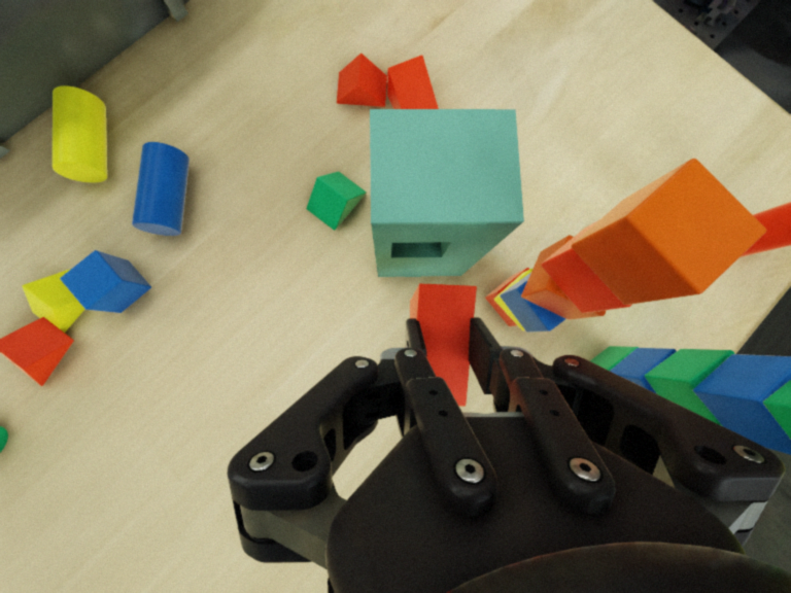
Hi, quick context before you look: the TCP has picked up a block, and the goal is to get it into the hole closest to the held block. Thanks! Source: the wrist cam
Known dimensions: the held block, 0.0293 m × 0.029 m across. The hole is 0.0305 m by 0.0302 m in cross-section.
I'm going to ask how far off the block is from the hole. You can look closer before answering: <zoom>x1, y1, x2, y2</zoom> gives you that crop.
<zoom>340, 190, 570, 420</zoom>
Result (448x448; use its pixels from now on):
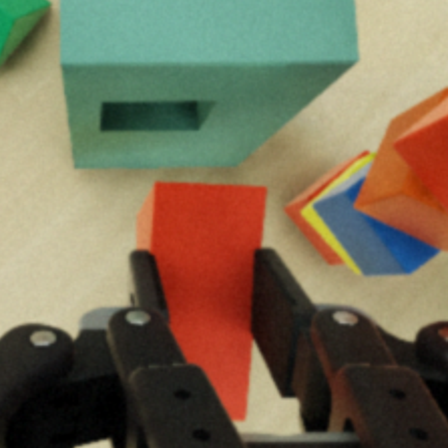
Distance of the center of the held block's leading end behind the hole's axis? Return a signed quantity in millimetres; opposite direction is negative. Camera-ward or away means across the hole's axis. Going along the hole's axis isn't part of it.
-1
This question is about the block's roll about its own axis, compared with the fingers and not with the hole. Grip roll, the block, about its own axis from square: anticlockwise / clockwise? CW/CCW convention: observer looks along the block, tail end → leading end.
clockwise
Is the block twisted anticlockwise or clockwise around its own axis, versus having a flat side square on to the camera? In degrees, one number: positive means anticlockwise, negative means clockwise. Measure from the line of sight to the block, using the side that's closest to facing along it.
-16
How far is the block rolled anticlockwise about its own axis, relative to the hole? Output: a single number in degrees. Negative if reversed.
-6
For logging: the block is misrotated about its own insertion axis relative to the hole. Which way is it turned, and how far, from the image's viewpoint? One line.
clockwise 6 degrees
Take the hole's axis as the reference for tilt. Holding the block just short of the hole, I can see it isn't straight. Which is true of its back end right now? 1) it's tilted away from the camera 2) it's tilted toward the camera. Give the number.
2
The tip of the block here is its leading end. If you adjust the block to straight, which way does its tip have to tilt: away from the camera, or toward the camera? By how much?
Toward the camera, 11 degrees
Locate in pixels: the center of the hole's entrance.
[154, 117]
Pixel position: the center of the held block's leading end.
[197, 201]
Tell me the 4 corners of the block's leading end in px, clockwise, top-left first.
[155, 181], [267, 186], [231, 219], [135, 215]
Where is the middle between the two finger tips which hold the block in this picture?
[198, 280]
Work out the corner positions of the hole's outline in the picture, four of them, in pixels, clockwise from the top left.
[101, 102], [218, 100], [198, 130], [99, 131]
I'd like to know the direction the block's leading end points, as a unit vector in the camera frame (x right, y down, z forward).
[0.00, -0.95, 0.32]
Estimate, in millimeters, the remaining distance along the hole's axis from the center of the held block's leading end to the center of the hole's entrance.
25 mm
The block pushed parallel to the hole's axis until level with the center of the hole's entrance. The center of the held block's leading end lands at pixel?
[193, 114]
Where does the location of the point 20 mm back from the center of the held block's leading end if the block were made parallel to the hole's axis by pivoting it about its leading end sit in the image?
[199, 274]
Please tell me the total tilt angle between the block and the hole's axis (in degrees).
11°
